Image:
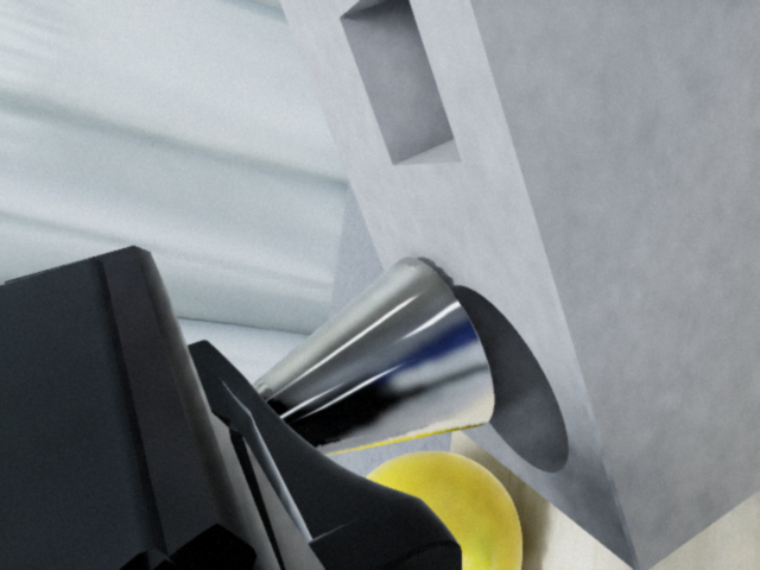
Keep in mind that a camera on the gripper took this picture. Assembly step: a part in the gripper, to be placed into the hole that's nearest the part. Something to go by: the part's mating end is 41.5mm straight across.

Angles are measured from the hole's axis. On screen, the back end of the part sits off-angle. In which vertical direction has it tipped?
Up

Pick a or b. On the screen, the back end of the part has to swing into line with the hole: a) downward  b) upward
a

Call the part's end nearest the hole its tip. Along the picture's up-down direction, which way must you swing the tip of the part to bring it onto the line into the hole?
Upward

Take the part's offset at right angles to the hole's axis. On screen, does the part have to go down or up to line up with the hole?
Down

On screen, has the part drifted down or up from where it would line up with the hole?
Up

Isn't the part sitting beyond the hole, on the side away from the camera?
Yes

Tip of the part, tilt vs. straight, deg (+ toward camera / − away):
-3.7°

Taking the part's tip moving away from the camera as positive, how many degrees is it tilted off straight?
3.7°

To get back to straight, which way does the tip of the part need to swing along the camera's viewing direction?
Toward the camera
